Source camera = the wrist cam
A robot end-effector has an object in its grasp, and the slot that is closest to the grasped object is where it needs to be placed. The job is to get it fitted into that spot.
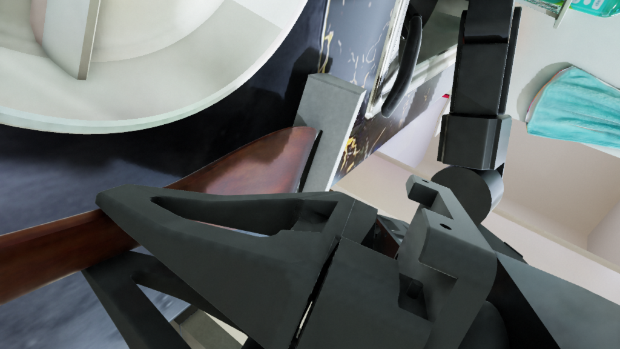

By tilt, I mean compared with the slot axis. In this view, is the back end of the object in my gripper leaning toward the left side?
Yes
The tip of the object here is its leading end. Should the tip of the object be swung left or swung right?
It should be swung left.
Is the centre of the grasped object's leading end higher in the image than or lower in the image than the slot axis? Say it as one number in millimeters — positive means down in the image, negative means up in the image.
-3.0
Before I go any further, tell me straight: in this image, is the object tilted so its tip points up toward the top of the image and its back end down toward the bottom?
No
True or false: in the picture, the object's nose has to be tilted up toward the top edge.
True
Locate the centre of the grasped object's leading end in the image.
[303, 169]
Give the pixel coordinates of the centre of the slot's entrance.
[302, 172]
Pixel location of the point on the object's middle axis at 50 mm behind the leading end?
[277, 179]
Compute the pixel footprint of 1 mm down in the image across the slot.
1.2
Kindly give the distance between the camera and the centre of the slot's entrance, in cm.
28.6 cm
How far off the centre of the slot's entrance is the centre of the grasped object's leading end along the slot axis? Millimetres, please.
1.1 mm
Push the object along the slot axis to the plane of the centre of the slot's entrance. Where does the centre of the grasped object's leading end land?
[303, 169]
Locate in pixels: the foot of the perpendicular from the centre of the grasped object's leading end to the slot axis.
[302, 173]
